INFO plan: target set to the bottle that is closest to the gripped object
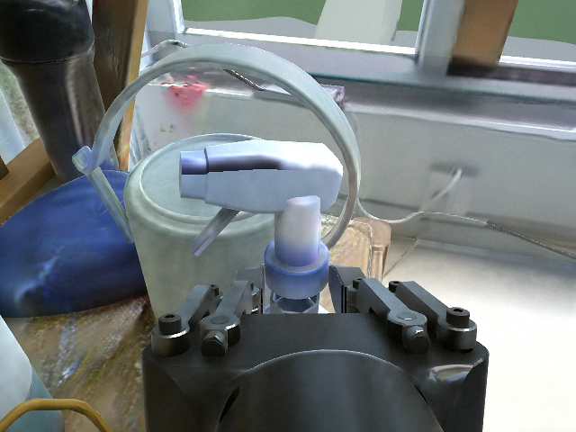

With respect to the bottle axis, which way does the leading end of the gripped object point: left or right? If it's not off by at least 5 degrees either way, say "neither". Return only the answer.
neither

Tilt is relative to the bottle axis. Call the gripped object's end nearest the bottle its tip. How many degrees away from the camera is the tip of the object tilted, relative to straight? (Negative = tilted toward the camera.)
-5.1°
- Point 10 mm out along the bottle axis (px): (295,281)
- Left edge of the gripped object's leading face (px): (264,275)
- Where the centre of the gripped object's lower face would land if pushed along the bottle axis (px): (295,289)

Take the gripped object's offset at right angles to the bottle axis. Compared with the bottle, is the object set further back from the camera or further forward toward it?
Further back
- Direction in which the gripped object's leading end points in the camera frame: [-0.01, 0.82, 0.57]
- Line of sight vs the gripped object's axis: 47.6 degrees
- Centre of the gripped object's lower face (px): (296,276)
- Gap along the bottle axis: 10 mm
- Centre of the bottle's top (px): (295,294)
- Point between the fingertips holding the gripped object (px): (295,268)
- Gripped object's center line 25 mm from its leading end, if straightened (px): (297,240)
